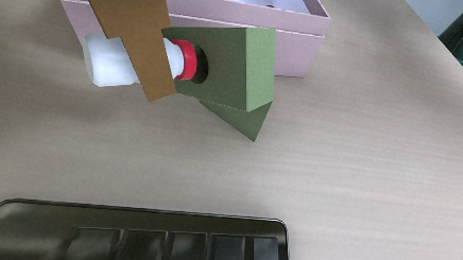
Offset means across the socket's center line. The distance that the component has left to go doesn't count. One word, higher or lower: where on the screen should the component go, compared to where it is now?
lower

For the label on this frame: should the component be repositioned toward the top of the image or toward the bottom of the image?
Bottom

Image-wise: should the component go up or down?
Down

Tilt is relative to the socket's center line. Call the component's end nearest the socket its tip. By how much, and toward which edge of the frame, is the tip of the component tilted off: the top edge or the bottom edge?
6° toward the bottom edge

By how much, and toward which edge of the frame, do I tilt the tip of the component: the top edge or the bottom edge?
6° toward the top edge

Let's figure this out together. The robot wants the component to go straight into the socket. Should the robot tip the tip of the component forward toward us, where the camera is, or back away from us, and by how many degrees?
Back away from us, 10 degrees.
